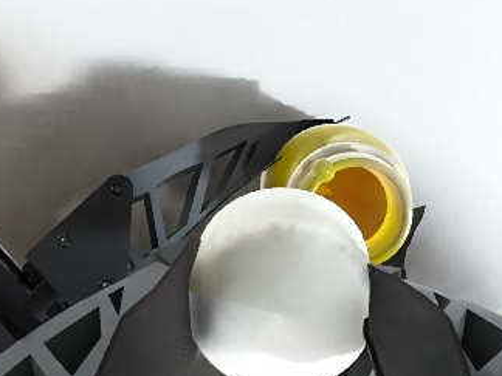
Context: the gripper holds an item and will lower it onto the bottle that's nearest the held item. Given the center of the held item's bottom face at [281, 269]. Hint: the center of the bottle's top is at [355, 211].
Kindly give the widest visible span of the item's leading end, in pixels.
173 px

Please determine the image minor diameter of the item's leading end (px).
156 px

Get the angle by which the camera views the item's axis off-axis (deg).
26 degrees

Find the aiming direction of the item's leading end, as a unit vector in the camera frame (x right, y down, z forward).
[0.02, -0.48, 0.87]

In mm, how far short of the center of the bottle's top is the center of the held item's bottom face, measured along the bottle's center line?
Hard to tell when looking along the axis: roughly 24 to 41 mm. A side view would settle it.

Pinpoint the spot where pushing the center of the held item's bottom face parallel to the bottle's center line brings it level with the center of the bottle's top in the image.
[275, 240]

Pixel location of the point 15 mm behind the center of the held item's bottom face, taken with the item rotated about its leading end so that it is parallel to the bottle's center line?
[286, 288]

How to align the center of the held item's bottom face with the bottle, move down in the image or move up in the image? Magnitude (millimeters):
Up, 6.8 mm

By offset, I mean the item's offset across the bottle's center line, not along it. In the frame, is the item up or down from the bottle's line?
It's down from the line in the frame.

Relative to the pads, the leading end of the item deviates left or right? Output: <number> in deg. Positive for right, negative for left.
0

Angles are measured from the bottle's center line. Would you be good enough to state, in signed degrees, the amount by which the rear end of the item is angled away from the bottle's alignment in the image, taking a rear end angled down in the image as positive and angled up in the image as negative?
+14°

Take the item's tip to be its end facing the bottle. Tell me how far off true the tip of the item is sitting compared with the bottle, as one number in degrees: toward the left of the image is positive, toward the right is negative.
-3°

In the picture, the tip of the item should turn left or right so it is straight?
left
